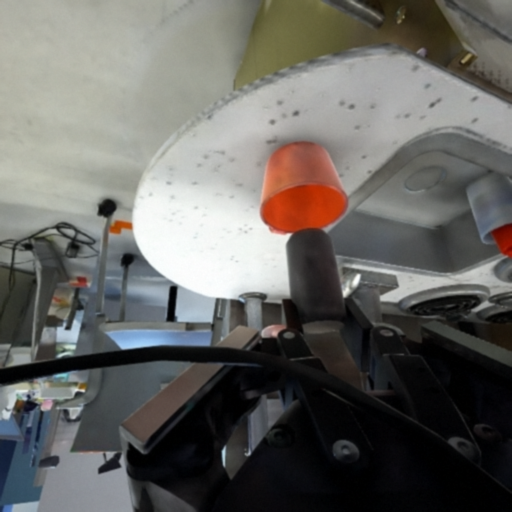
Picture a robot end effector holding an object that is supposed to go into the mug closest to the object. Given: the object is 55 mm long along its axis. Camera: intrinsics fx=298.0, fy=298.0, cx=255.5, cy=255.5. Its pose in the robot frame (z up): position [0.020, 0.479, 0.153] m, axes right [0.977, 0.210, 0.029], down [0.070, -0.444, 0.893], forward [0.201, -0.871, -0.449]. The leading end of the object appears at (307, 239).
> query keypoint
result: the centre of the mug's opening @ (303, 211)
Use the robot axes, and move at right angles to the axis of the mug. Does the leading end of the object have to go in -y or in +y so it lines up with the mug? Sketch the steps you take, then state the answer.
Move right ≈ -0.7 mm, along [0.91, 0.41, 0.00]
Move away from the camera ≈ 3.4 mm, along [0.41, -0.91, 0.00]
y: -0.7 × 0.41 + 3.4 × -0.91 = -3.4 mm
So: -y
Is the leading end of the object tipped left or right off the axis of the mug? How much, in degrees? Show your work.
Leading end at (307, 239)
50 mm back along its center line: (319, 318)
If it were straight, that would be at (317, 320)
The difference has a component of 1.7 px right
At about 1.92 px/mm, that's 1.7 / 1.92 = 0.9 mm
Its tail end leans asin(0.9 / 50) = 1° that way, so its leading end points left
So: left, 1°
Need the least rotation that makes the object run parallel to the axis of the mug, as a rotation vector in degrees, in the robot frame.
[3, 0, 0]
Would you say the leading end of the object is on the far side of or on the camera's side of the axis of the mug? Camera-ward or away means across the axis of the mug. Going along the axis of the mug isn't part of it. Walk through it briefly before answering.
Leading end at (307, 239), mug at (303, 211)
Gap along the axis ≈ 22.7 mm
Pushed straight in, it lands at (304, 208)
Its miss has a component of 3.0 px towards the camera
Scale that way ≈ 0.88 px/mm
Offset = 3.0 / 0.88 = 3.4 mm
So: camera's side
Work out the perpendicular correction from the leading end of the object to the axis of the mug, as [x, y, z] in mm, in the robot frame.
[0.8, -3.4, 0.0]
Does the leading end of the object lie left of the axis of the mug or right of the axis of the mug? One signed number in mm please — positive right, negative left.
+0.7
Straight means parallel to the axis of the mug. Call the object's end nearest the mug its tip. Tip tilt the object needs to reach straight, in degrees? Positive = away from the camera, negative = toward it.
-3°
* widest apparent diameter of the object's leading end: 41 px
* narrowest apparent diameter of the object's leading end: 22 px
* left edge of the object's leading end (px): (287, 242)
